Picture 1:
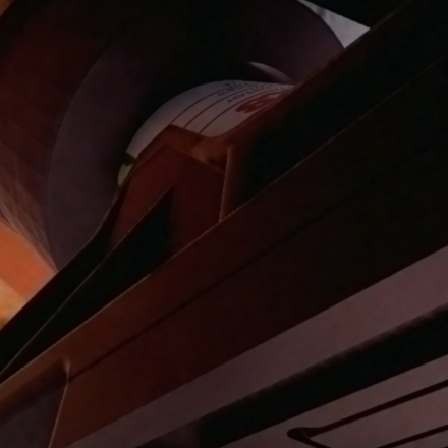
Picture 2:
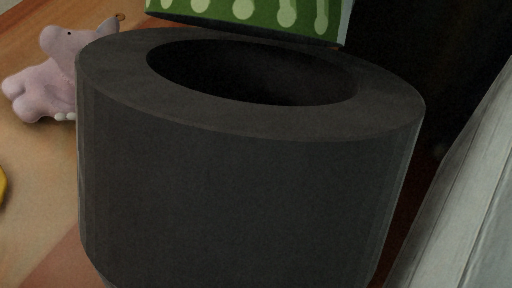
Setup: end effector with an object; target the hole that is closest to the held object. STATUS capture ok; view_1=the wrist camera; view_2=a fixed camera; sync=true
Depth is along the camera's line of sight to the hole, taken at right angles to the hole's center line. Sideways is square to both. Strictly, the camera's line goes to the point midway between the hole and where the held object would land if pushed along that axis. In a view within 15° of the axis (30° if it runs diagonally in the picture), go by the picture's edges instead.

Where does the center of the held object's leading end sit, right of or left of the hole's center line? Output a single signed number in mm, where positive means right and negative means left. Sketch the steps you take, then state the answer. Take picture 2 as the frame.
Leading end at (244, 31), hole at (254, 66)
Gap along the axis ≈ 10.0 mm
Pushed straight in, it lands at (241, 60)
Its miss has a component of 14.2 px left
Scale that way ≈ 3.0 px/mm
Offset = 14.2 / 3.0 = 4.7 mm
=> -4.7
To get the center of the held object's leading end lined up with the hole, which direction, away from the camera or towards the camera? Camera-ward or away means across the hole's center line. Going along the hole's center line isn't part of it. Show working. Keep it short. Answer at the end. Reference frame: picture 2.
Picture 2: leading end at (244, 31), hole at (254, 66)
Picture 1: leading end at (232, 199), hole at (233, 180)
Let g be the gap along the axis, d the offset away from picture 2's camera, and s the offset to the right in picture 2
s ≈ -4.7 mm
In picture 2 it looks 11.0 mm out along the axis: 0.96 g + 0.27 d = 11.0
In picture 1 it looks 2.3 mm out along the axis: 0.62 g - 0.78 d - 0.01 s = 2.3
Solving: g = 10.0 mm, d = 5.1 mm
=> Towards
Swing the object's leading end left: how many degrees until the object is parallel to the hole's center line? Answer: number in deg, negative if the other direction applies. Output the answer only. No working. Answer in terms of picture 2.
-1
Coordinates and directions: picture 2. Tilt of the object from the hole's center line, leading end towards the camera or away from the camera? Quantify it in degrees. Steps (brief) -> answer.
If it were straight, the object would be seen about 78° from end-on
It's seen about 93° from end-on
Its back end leans 93 - 78 = 15° away from the camera, so its leading end points towards the camera
=> Towards, 15°
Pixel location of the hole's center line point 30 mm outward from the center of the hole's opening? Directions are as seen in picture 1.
(296, 214)
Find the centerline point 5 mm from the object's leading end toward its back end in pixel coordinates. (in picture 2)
(247, 15)
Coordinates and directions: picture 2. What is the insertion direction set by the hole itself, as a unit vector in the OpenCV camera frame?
[-0.14, 0.90, 0.42]
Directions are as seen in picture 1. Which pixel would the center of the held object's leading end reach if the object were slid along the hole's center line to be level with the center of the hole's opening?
(213, 188)
